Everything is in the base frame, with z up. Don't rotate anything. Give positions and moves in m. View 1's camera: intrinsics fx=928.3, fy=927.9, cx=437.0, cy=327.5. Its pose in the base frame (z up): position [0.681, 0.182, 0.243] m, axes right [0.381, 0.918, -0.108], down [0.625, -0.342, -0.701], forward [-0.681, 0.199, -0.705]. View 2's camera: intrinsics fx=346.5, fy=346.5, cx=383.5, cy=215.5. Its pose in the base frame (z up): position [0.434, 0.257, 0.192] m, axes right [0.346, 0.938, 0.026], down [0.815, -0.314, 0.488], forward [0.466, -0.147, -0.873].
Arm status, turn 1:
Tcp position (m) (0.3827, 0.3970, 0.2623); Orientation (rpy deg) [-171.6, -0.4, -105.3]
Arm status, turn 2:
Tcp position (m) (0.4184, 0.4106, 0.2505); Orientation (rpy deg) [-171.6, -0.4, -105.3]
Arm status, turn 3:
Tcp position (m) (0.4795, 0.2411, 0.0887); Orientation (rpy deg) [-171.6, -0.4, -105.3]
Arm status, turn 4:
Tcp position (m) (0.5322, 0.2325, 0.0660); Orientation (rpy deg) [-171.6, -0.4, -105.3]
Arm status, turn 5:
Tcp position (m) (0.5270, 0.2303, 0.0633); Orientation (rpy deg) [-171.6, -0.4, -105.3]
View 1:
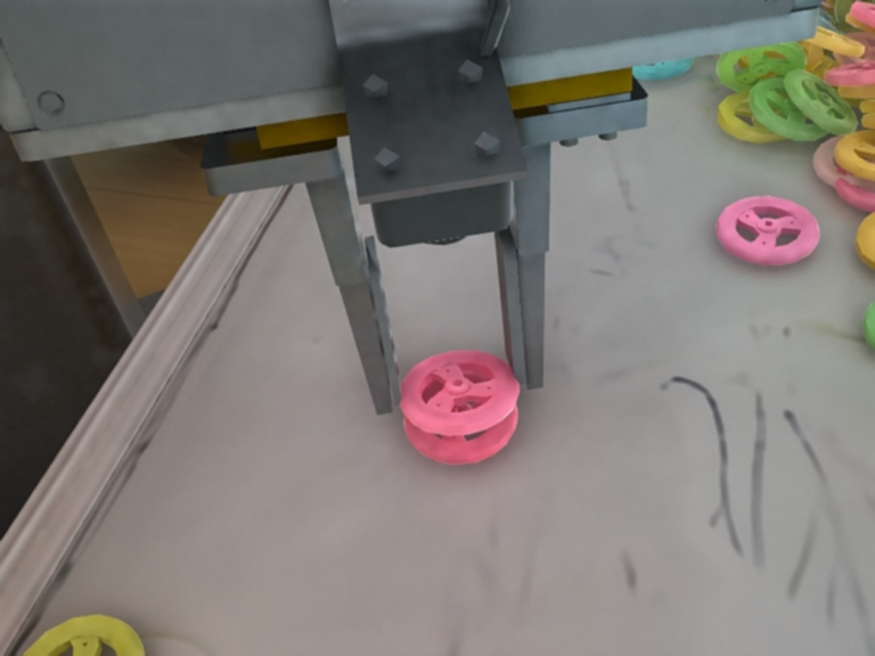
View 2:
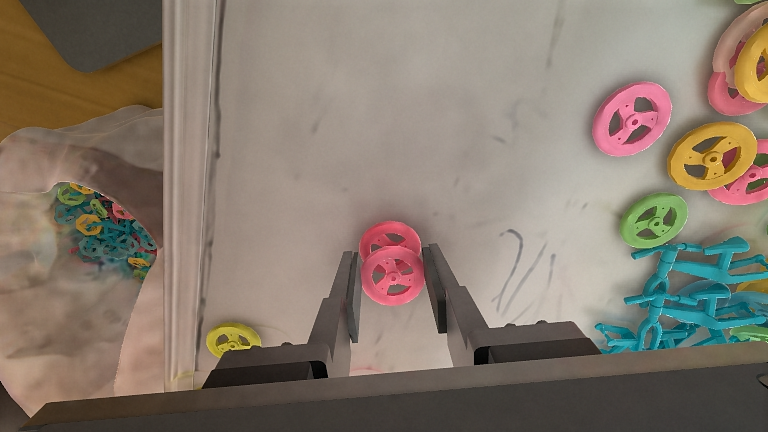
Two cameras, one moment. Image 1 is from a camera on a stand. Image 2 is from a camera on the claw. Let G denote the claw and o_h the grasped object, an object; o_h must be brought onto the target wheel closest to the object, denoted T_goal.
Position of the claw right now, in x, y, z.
(0.5270, 0.2303, 0.0633)

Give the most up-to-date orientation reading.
[-171.6, -0.4, -105.3]

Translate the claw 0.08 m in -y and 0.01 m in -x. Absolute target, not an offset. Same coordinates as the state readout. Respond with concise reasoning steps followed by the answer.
Now at (0.5270, 0.2303, 0.0633)
Move by (-0.0100, -0.0800, 0.0000)
x: 0.5270 - 0.0100 = 0.5170
y: 0.2303 - 0.0800 = 0.1503
z: 0.0633 + 0.0000 = 0.0633
Answer: (0.5170, 0.1503, 0.0633)

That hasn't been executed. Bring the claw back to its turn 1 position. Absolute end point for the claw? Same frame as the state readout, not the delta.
(0.3827, 0.3970, 0.2623)
